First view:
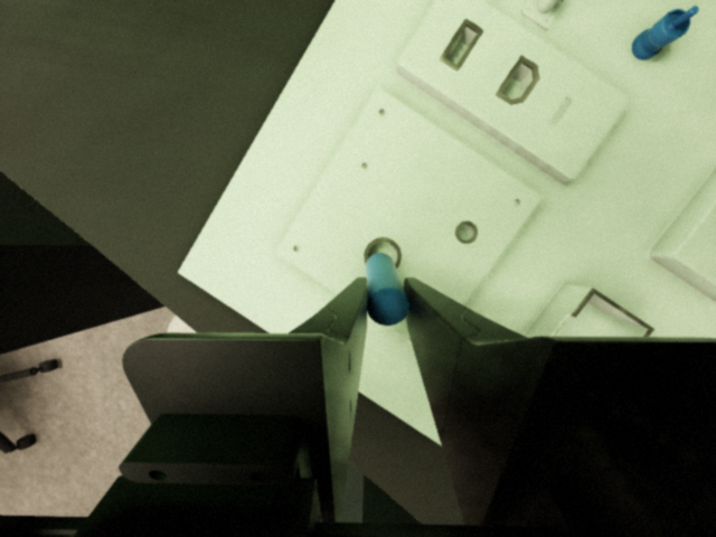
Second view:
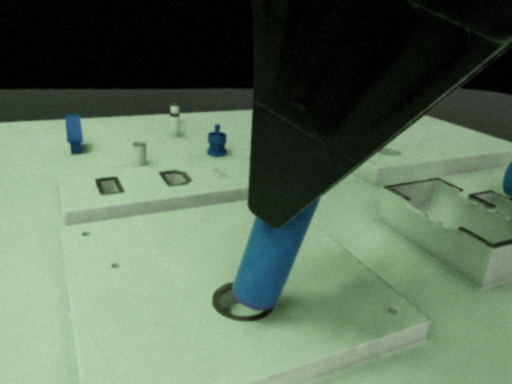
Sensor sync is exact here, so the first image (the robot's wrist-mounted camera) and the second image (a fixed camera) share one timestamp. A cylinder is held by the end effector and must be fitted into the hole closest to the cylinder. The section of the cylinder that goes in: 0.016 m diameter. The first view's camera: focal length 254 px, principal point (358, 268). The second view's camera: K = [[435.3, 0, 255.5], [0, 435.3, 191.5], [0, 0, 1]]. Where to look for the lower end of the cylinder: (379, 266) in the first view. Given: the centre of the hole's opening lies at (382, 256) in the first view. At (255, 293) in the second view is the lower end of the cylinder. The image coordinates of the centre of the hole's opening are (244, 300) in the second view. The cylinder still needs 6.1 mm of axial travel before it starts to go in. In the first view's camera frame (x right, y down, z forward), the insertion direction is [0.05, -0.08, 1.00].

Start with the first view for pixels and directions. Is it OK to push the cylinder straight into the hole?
No. Swing the cylinder's back end 14° up in the image, pivoting on its leading end. Shift the cylinder 1.7 mm right and 5.2 mm up in the image. Then slide it straight in.
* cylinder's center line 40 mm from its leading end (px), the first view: (386, 296)
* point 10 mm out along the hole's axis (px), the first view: (383, 257)
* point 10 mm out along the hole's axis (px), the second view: (245, 276)
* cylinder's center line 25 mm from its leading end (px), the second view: (276, 234)
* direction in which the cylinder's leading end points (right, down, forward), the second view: [-0.27, 0.84, 0.47]
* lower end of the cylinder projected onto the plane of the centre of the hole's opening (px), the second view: (254, 308)
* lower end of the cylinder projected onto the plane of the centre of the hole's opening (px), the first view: (379, 265)
